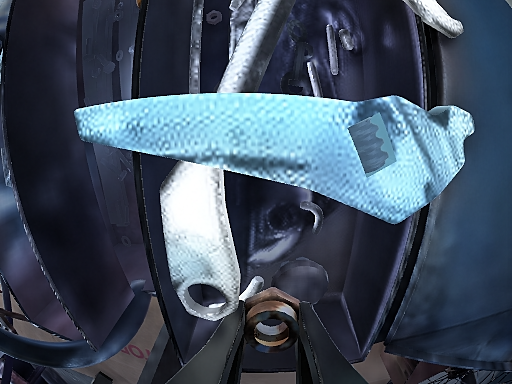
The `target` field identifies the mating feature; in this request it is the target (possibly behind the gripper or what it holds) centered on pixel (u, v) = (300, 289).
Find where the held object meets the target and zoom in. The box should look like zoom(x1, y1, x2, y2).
zoom(190, 184, 390, 384)
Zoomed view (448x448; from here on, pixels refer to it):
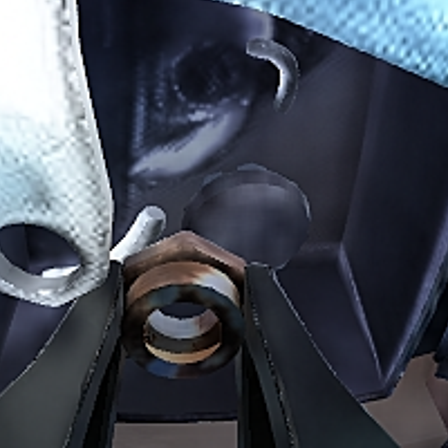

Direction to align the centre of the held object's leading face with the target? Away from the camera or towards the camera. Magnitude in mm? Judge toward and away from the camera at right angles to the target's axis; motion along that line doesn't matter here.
away, 5 mm

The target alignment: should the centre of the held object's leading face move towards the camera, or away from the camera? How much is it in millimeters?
away, 5 mm

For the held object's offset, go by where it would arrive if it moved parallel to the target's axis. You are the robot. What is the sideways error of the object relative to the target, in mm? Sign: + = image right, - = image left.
-16 mm

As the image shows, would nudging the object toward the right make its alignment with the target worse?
No

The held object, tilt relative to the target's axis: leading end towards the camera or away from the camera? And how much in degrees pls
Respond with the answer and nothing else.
away, 15°

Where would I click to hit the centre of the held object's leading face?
(183, 289)

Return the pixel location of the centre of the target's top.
(248, 236)

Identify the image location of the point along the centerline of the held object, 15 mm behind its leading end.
(182, 331)

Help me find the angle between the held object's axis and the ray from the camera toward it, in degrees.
31°

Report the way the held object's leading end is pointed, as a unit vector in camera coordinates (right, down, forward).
[0.07, -0.01, 1.00]

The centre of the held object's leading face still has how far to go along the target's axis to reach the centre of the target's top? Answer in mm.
20 mm

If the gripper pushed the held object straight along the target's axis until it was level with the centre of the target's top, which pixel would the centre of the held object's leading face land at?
(180, 230)

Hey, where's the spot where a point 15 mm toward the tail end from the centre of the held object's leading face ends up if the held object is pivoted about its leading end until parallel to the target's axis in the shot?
(185, 346)

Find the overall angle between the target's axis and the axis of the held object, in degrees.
15°
